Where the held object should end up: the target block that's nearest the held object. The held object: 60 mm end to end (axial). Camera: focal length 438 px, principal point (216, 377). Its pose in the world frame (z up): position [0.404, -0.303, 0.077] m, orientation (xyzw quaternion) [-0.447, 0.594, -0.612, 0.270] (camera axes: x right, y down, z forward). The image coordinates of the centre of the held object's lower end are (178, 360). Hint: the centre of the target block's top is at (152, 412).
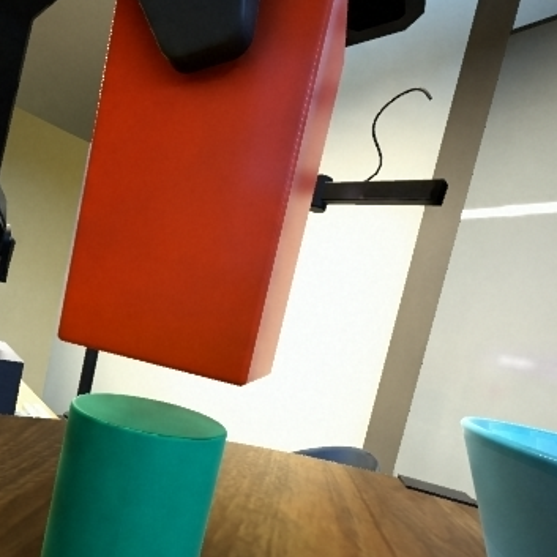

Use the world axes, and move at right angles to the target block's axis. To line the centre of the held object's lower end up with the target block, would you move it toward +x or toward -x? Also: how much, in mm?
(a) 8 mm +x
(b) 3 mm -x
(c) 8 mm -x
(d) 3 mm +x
d

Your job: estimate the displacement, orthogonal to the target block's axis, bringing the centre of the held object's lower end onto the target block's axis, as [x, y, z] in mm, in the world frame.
[2.9, 1.4, 0.0]

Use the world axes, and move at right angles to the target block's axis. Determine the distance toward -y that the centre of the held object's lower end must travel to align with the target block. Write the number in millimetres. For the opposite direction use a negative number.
-1

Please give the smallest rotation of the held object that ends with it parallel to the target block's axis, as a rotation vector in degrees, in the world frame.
[0, 0, 0]

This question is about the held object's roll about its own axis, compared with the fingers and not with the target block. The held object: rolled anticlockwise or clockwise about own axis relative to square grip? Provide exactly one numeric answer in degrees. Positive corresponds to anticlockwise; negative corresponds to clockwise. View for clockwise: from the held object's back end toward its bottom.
+9.7

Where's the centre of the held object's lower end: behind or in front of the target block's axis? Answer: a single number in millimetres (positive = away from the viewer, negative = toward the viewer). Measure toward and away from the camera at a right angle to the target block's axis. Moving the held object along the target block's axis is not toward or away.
-2

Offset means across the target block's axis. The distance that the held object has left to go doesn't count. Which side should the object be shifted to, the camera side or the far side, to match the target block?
The far side, 2 mm.

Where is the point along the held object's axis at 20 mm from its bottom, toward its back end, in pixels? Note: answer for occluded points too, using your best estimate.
(203, 244)

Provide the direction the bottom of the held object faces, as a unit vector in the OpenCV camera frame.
[-0.22, 0.97, 0.11]

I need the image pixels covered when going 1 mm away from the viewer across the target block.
1.2

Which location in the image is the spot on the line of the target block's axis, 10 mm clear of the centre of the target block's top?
(164, 358)

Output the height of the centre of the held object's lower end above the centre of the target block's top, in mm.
10 mm

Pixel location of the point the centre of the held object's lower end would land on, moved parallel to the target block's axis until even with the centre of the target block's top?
(165, 418)
